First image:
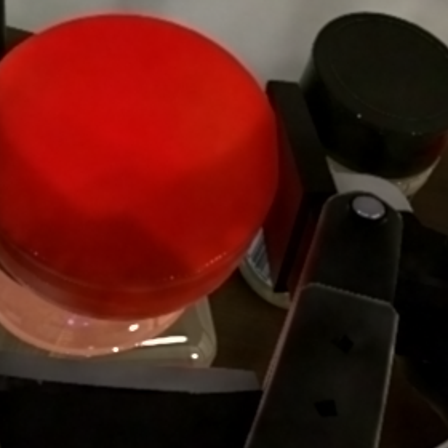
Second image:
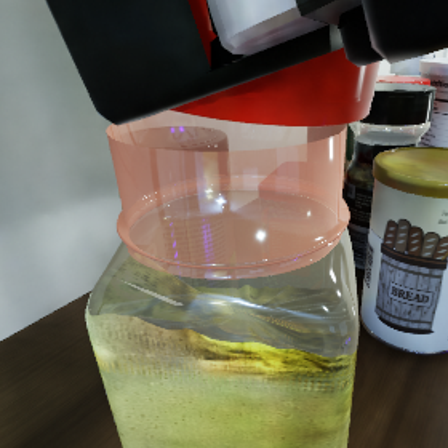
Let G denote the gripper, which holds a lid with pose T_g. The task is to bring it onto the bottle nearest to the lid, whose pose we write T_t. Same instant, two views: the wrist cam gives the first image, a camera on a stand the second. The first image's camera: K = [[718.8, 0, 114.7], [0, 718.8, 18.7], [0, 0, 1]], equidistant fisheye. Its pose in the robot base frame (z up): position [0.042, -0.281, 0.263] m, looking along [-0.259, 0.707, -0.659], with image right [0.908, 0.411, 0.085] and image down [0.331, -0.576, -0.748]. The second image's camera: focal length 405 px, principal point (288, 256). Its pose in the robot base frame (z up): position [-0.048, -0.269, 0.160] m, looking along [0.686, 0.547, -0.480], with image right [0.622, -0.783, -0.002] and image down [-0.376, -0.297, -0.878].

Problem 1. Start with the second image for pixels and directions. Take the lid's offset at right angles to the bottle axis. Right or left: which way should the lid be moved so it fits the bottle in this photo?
left
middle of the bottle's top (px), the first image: (85, 244)
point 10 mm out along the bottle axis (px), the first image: (87, 220)

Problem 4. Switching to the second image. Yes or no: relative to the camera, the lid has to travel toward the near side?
Yes

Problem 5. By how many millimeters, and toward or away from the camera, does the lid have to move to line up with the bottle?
4.7 mm toward the camera.

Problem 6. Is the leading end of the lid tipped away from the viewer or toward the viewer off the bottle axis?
away

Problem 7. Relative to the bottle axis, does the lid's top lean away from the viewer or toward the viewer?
toward
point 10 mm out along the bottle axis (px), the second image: (232, 163)
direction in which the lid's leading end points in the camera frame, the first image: [-0.07, 0.64, 0.76]

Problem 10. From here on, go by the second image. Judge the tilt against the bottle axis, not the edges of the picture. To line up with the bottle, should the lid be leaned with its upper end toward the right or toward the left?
Its upper end should be leaned toward the left.

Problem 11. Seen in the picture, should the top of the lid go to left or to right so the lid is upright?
left
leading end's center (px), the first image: (119, 184)
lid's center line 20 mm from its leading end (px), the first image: (127, 131)
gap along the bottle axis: 24.4 mm
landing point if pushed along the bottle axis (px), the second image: (245, 198)
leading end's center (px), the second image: (240, 89)
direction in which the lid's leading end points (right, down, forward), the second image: [-0.14, 0.84, 0.52]
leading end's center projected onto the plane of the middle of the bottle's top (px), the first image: (109, 248)
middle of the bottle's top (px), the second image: (235, 206)
